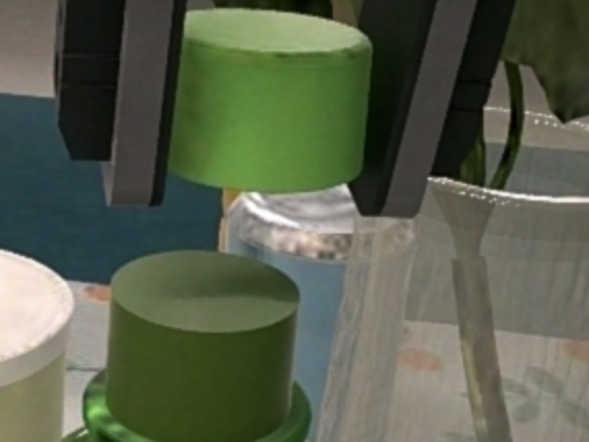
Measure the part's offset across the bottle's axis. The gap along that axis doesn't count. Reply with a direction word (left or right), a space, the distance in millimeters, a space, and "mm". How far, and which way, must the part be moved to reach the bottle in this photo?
left 5 mm
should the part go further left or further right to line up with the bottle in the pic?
further left
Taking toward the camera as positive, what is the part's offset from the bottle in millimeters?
-6 mm
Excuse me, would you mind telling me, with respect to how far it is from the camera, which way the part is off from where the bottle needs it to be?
Too far from the camera
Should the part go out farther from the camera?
No
